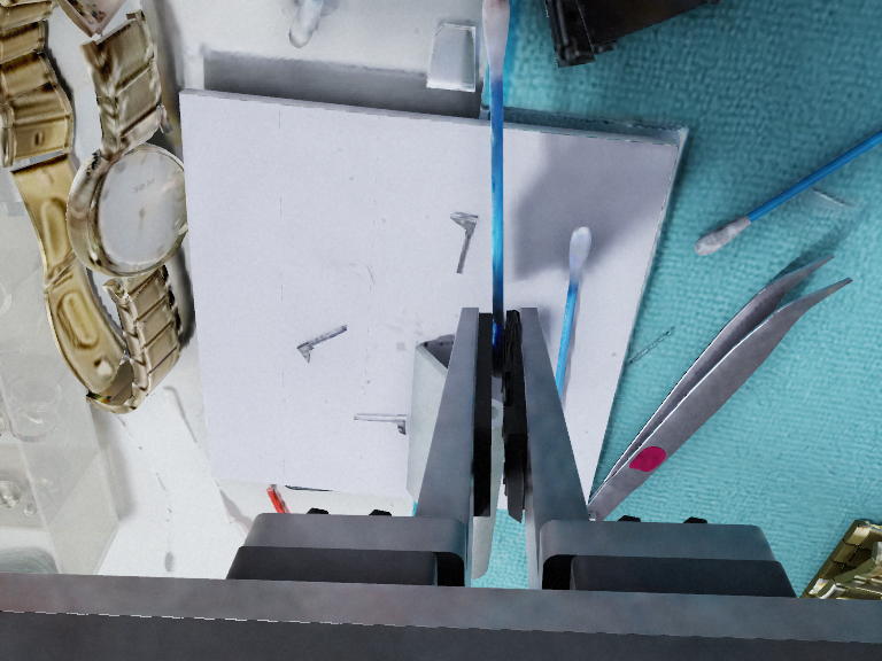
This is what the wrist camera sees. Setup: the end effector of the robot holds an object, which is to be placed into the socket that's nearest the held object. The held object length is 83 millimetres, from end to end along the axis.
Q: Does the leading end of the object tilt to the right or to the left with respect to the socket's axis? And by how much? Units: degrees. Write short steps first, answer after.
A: Leading end at [498, 377]
50 mm back along its center line: [498, 164]
If it were straight, that would be at [526, 168]
The difference has a component of 28.2 px to the left
At about 5.03 px/mm, that's 28.2 / 5.03 = 5.6 mm
Its back end leans asin(5.6 / 50) = 6° that way, so its leading end points to the right
Answer: 6° right

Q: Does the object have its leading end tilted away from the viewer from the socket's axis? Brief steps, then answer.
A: If it were straight, the object would be seen about 56° from end-on
It's seen about 59° from end-on
Its back end leans 59 - 56 = 3° away from the viewer, so its leading end points toward the viewer
Answer: No
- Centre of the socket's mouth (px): [485, 411]
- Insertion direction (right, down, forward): [-0.07, 0.86, 0.51]
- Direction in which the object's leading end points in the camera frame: [0.04, 0.88, 0.47]
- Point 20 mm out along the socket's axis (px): [494, 341]
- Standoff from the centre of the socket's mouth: 11.4 mm
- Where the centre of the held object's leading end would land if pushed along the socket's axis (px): [493, 416]
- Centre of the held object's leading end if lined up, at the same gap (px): [490, 372]
